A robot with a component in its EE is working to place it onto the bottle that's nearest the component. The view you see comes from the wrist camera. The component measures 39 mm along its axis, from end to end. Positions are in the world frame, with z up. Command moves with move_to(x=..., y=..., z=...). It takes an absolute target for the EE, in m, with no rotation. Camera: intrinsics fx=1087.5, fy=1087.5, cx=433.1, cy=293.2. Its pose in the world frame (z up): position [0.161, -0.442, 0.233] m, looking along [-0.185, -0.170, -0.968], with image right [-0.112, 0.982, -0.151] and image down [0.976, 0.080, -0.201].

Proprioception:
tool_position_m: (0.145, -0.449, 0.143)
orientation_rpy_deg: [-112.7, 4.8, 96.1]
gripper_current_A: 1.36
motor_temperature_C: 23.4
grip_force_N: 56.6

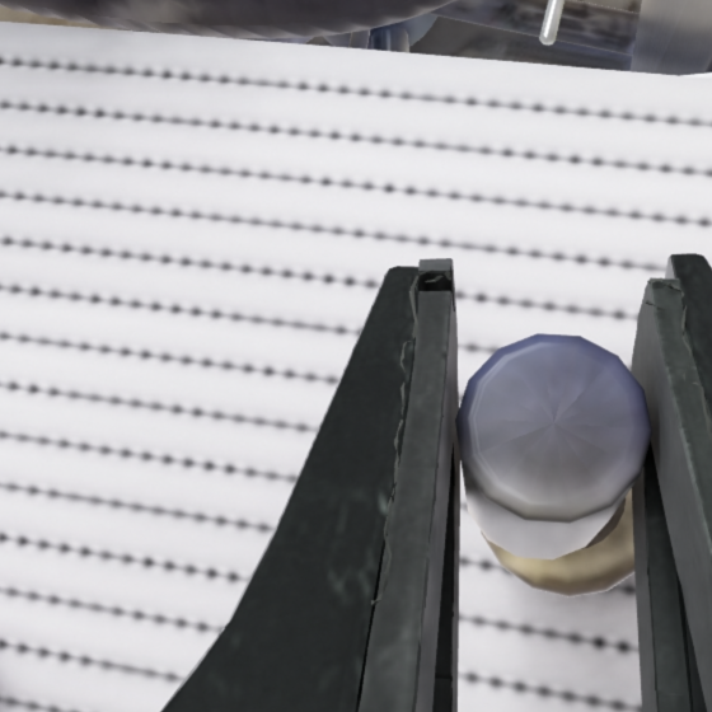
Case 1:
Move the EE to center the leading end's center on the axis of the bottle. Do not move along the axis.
move_to(x=0.145, y=-0.446, z=0.143)
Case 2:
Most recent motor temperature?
23.4 C
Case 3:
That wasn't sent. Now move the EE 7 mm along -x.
move_to(x=0.138, y=-0.449, z=0.143)
